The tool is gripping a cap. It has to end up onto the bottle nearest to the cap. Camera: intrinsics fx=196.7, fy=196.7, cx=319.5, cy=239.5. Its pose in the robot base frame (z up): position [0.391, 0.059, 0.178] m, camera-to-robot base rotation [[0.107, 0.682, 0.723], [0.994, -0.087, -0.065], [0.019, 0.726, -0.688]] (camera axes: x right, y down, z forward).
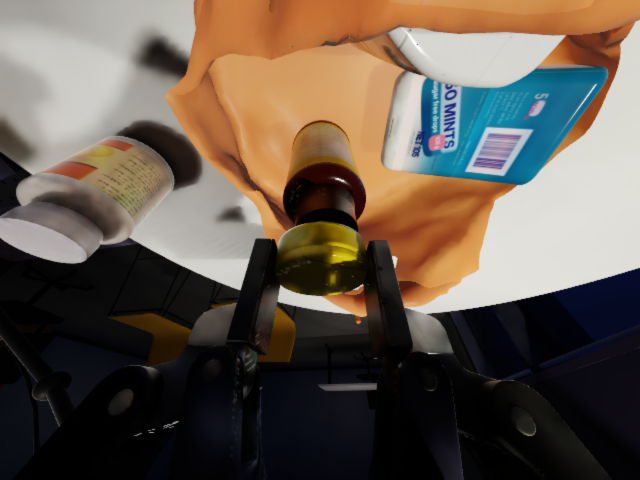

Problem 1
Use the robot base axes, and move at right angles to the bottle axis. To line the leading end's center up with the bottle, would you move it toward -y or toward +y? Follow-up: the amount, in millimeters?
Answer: 3 mm +y
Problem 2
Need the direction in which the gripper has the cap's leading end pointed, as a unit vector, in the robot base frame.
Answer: [-0.12, 0.02, -0.99]
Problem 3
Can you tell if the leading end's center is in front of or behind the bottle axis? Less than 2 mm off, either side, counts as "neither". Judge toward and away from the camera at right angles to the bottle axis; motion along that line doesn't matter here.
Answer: neither
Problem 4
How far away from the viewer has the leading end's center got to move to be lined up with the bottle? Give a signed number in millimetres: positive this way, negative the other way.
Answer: 1
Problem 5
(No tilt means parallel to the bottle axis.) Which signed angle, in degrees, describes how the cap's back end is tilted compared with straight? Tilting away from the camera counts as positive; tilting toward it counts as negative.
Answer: +7°
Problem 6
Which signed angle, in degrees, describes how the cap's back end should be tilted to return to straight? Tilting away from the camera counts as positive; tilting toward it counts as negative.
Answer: -7°
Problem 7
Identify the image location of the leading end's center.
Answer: [321, 250]
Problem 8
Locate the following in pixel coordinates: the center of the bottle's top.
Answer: [326, 233]
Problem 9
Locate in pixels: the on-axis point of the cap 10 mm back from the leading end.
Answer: [321, 269]
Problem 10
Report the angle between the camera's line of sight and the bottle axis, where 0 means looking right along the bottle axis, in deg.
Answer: 45
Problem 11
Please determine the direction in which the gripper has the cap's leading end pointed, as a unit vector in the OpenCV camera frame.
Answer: [-0.01, -0.80, 0.60]
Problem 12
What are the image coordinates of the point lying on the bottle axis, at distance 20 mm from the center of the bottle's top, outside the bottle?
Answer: [328, 265]
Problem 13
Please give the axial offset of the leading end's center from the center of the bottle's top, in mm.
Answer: 12
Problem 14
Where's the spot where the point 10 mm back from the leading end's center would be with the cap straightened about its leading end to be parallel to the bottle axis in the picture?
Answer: [321, 267]
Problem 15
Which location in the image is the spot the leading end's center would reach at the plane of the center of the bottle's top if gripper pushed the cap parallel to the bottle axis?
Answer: [320, 232]
